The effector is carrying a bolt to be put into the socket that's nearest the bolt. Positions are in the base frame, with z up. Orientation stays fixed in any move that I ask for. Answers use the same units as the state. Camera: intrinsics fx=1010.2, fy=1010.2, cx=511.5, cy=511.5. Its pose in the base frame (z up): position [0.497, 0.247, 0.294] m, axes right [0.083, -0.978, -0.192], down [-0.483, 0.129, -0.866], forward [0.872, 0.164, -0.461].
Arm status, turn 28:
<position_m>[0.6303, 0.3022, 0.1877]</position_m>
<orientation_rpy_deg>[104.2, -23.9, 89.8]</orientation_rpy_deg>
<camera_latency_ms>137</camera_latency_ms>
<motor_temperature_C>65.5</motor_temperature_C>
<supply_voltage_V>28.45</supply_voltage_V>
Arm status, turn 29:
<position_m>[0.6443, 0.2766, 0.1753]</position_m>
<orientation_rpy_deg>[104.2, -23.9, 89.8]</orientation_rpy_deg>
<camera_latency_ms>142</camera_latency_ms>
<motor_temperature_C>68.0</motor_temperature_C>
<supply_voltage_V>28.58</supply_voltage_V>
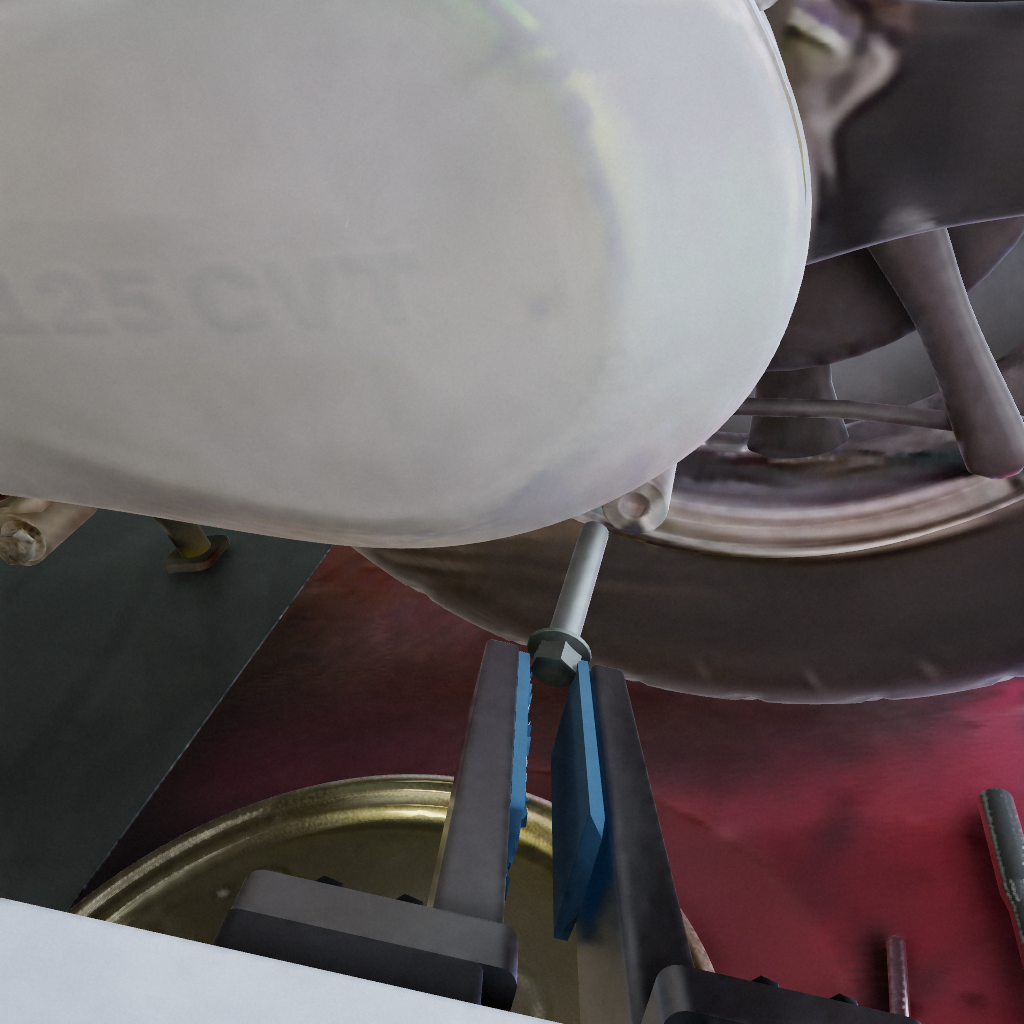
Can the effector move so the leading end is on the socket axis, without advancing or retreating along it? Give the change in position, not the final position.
[-0.0007, -0.0059, -0.0043]
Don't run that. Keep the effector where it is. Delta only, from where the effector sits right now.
[0.0000, 0.0000, 0.0000]
